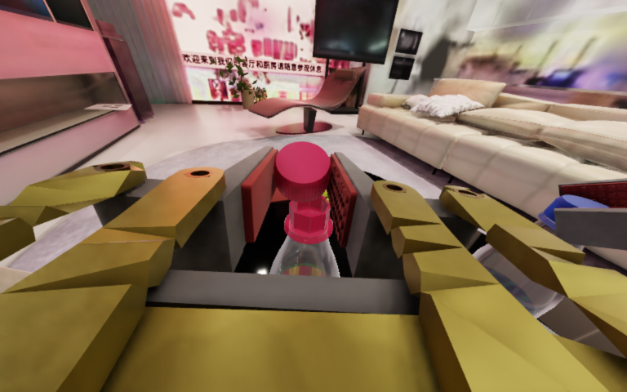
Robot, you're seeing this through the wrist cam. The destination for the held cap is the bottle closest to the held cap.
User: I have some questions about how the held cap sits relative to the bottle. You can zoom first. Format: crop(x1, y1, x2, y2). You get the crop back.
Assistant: crop(240, 150, 360, 270)
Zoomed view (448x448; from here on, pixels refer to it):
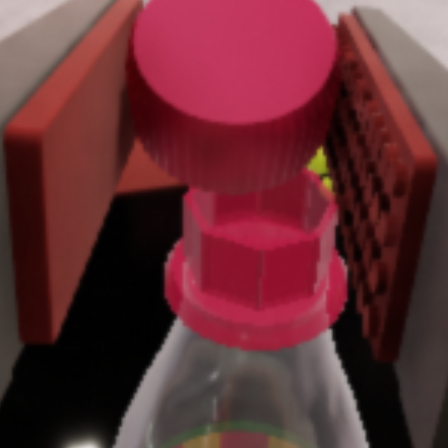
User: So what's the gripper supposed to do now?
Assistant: Swing the held cap's tail end 26.0° away from the camera, pivoting on its leading end. Move the held cap 5.5 mm right and 4.9 mm toward the camera. Then push it straight on.
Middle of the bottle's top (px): (261, 199)
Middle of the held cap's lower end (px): (232, 108)
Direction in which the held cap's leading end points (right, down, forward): [-0.08, 0.50, 0.86]
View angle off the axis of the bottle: 53.5°
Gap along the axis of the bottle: 13.6 mm
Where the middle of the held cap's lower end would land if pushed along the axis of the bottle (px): (229, 179)
